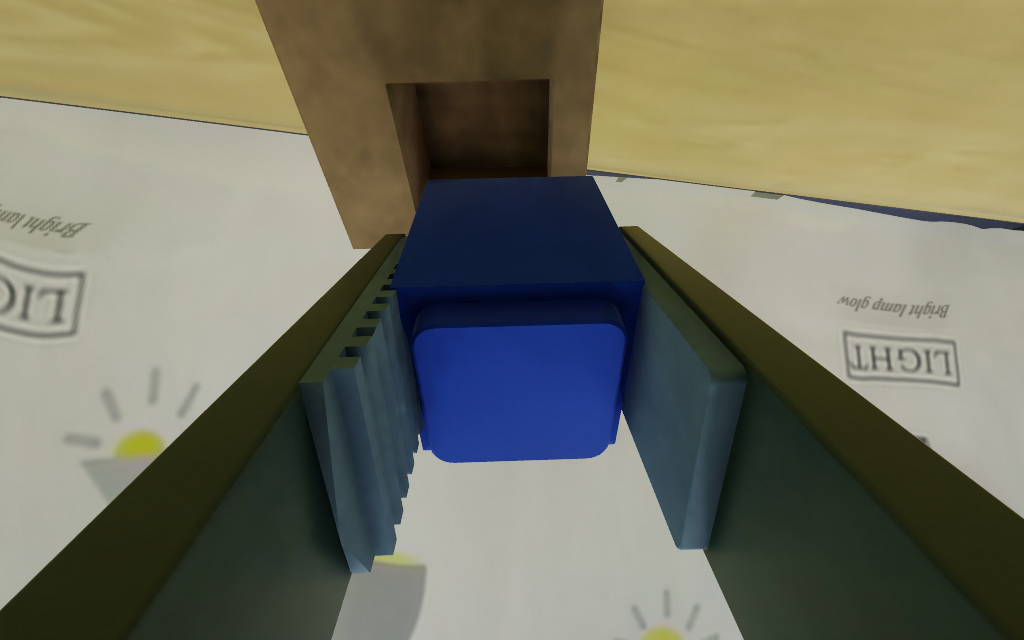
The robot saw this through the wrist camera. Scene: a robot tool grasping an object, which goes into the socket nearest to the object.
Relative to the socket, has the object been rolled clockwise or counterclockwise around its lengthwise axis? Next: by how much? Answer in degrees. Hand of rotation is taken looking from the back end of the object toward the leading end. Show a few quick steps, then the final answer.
Across its leading end, its midline runs from (436, 253) to (586, 249)
Matched to the socket, that would run from (436, 255) to (586, 248)
So it's rolled about 1° clockwise
=> clockwise, 1°
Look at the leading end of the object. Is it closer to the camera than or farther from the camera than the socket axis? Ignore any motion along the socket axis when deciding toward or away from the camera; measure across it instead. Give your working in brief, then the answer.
Leading end at (511, 251), socket at (477, 159)
Gap along the axis ≈ 26.7 mm
Pushed straight in, it lands at (514, 180)
Its miss has a component of 17.5 px farther from the camera
Scale that way ≈ 3.63 px/mm
Offset = 17.5 / 3.63 = 4.8 mm
=> farther
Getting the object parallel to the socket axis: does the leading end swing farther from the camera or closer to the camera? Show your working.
If it were straight, the object would be seen about 41° from end-on
It's seen about 28° from end-on
Its back end leans 41 - 28 = 13° closer to the camera, so its leading end points farther from the camera
=> closer
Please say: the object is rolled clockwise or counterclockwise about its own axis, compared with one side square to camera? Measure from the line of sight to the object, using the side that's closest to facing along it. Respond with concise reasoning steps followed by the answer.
Across its leading end, its midline runs from (436, 253) to (586, 249)
Square to the camera, that would run from (436, 256) to (586, 247)
So it's rolled about 2° clockwise
=> clockwise
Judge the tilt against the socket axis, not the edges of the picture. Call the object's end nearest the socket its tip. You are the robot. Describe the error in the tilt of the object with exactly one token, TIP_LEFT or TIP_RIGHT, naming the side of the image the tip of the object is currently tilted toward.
TIP_LEFT
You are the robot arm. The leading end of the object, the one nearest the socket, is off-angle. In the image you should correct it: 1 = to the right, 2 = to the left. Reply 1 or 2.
1
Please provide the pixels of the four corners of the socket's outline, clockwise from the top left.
(384, 83), (554, 78), (549, 219), (417, 221)
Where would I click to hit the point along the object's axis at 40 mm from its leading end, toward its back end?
(519, 384)
